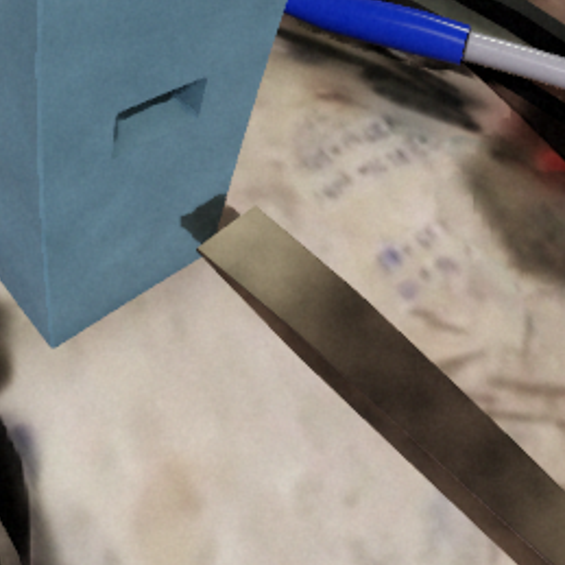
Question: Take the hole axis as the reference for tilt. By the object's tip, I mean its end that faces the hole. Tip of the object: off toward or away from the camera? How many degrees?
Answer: Toward, 6°
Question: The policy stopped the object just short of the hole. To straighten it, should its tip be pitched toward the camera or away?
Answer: Its tip should be pitched away from the camera.
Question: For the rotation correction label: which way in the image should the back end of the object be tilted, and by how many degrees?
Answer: Left, 2°
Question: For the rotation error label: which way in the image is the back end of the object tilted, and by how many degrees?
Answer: Right, 2°
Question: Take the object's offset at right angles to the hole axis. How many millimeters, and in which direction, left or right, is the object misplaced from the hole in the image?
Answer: 3.8 mm, left
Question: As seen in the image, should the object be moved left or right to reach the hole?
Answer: Right
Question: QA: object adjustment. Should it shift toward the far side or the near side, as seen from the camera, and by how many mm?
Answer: Far side, 0.9 mm
